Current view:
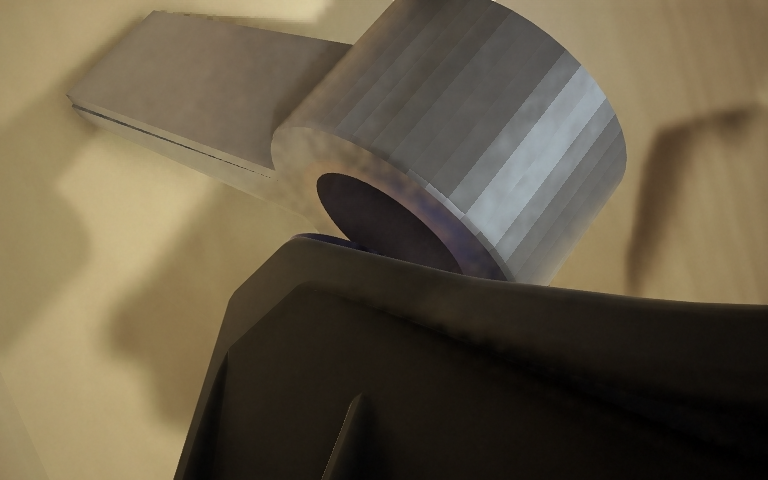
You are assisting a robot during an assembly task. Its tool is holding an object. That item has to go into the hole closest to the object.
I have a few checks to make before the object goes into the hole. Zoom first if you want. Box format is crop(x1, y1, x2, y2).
crop(220, 40, 560, 380)
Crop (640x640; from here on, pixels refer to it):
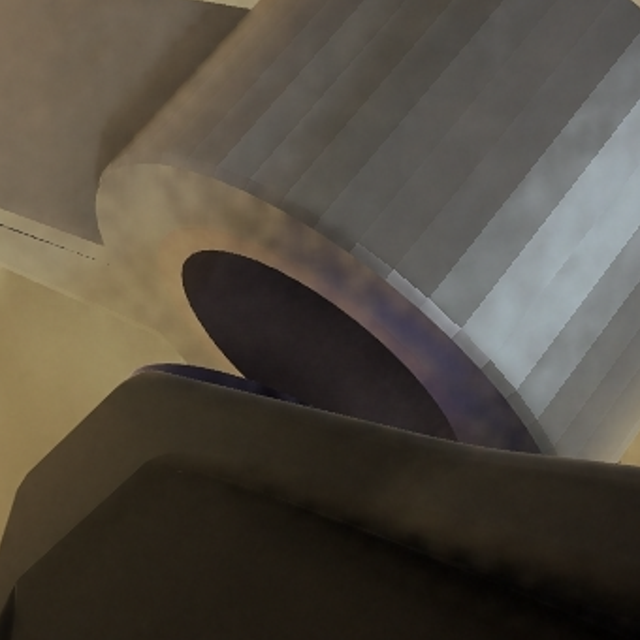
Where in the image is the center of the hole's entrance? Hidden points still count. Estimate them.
[318, 372]
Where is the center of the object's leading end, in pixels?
[265, 438]
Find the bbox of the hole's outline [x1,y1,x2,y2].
[182, 249, 462, 486]
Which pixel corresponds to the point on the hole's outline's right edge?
[453, 481]
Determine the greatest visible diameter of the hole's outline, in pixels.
347
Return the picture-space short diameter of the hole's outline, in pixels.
117
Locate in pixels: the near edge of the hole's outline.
[358, 322]
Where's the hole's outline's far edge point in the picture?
[285, 413]
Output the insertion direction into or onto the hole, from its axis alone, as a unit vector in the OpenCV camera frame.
[0.59, -0.73, 0.33]
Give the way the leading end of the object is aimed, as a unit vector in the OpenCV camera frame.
[0.37, -0.86, 0.35]
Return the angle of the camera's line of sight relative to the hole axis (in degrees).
70
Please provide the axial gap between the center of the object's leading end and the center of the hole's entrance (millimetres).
4.4
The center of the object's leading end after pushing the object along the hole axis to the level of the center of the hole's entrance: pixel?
[308, 384]
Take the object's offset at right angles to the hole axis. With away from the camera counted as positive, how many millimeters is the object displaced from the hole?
2.8 mm
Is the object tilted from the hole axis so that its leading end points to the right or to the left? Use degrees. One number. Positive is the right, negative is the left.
-15
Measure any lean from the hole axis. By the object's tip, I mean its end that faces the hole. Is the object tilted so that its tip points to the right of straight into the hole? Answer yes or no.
no
